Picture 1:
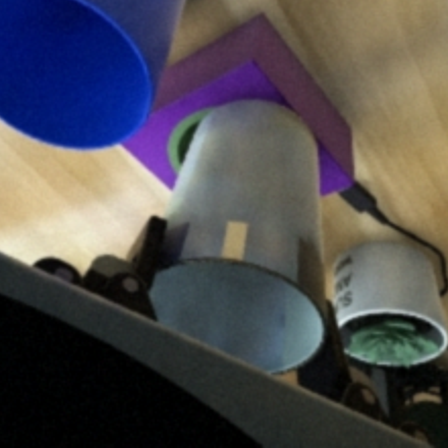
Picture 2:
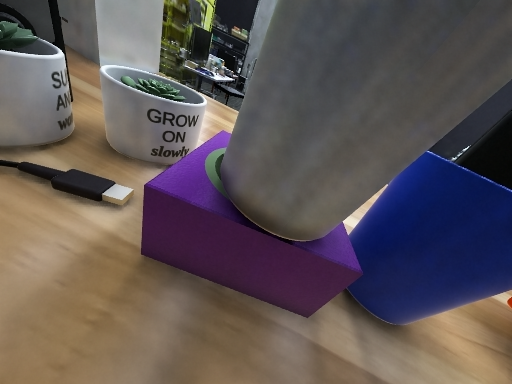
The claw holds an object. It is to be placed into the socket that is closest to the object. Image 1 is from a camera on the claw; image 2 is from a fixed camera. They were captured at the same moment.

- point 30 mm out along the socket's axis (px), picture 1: (228, 203)
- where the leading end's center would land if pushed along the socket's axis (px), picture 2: (274, 196)
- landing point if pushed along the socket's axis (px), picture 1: (256, 143)
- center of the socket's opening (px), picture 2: (268, 178)
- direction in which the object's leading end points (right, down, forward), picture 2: [-0.41, 0.71, 0.57]

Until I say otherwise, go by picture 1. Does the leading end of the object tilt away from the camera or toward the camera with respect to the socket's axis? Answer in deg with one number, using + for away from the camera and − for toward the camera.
5.2
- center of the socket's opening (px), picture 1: (236, 160)

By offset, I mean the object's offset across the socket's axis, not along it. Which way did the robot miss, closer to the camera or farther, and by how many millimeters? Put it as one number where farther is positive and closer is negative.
-15.9 mm
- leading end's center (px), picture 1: (255, 147)
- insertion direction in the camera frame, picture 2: [-0.36, 0.77, 0.53]
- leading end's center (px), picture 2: (276, 191)
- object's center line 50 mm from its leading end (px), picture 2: (339, 98)
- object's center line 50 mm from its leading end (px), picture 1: (243, 219)
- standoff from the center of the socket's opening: 3.3 mm
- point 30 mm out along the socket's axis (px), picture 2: (290, 133)

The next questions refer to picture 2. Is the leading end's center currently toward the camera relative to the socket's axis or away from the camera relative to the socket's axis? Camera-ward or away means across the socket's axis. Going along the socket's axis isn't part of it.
toward
